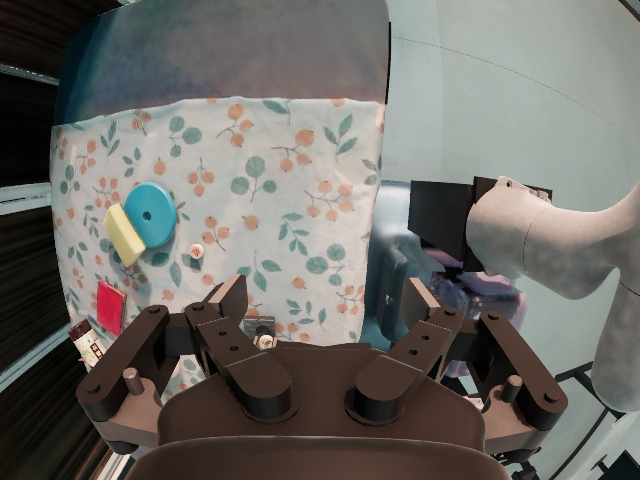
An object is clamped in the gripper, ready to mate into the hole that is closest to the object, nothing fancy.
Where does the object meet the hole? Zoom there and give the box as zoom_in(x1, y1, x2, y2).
zoom_in(220, 280, 320, 380)
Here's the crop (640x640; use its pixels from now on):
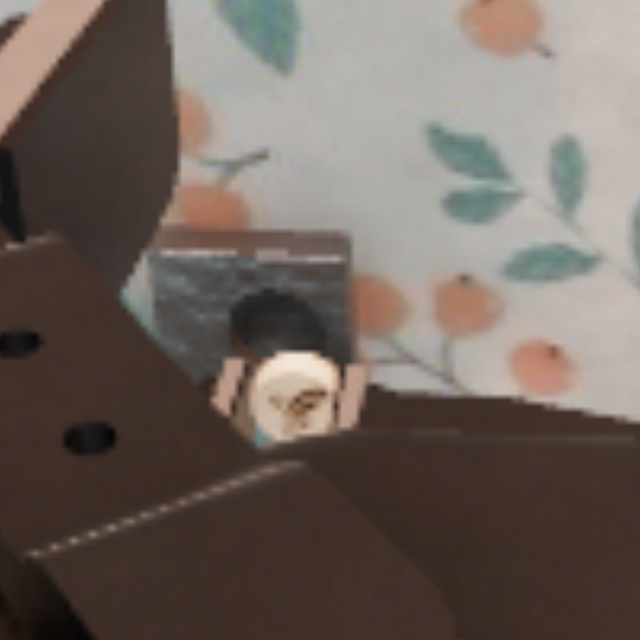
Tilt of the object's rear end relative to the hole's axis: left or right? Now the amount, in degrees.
Can't tell exactly from this view: somewhere between 18 degrees left and 12 degrees right. I'd look again from closer, or from another side.
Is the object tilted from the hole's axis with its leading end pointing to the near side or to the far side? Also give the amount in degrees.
Can't tell exactly from this view: probably between 17 degrees to the near side and 14 degrees to the far side. I'd look again from closer, or from another side.
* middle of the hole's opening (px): [276, 333]
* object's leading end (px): [301, 389]
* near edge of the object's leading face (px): [312, 352]
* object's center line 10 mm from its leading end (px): [296, 409]
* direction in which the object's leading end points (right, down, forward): [-0.05, -0.20, 0.98]
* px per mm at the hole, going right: 3.6
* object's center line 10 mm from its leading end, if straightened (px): [295, 410]
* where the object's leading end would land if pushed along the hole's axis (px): [315, 340]
